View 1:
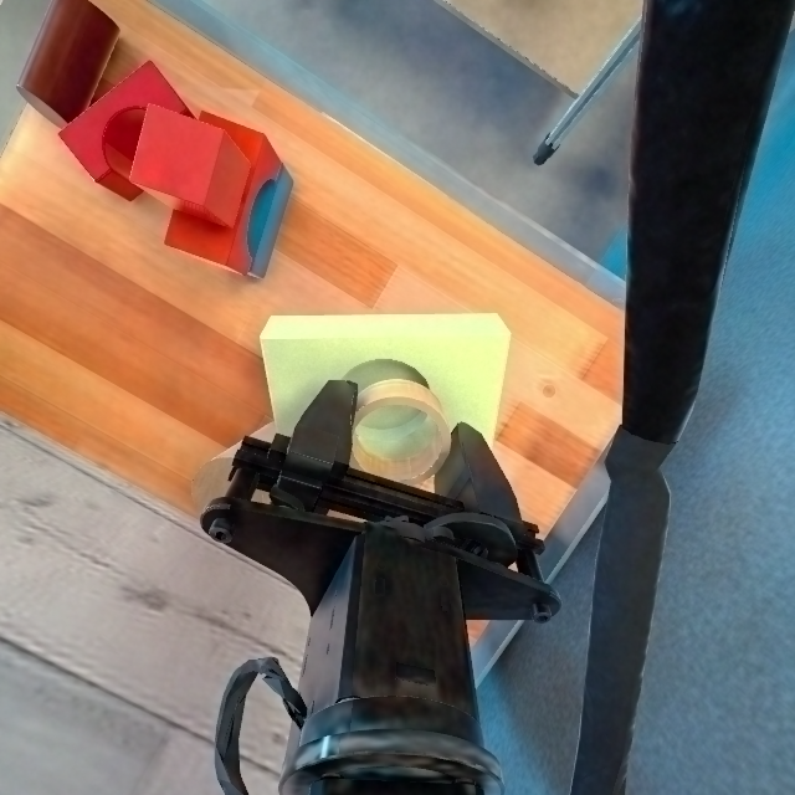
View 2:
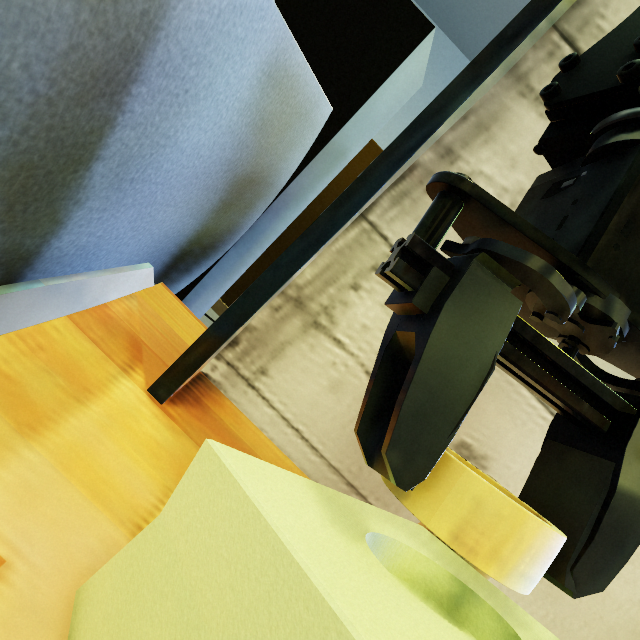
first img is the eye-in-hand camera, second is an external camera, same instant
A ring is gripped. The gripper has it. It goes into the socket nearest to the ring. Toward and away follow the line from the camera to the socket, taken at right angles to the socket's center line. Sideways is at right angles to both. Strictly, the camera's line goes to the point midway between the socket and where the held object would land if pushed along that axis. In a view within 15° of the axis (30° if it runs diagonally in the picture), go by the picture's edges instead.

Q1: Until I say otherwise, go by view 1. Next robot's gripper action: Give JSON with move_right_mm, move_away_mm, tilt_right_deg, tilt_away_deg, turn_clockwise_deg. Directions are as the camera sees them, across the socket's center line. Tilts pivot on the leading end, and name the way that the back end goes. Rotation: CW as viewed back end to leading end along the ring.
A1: {"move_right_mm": -4.7, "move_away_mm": -2.6, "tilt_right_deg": 1, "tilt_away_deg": 6, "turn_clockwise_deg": 0}
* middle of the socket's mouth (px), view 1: (383, 402)
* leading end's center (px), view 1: (395, 424)
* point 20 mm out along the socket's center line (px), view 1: (384, 430)
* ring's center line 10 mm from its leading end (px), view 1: (396, 437)
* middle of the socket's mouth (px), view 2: (441, 587)
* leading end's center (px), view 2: (450, 527)
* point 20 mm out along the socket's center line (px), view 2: (481, 512)
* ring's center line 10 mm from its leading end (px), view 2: (473, 493)
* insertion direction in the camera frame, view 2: [-0.51, 0.85, -0.10]
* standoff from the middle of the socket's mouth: 13.3 mm
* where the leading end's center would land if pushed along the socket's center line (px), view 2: (423, 577)
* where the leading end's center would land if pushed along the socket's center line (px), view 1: (394, 406)
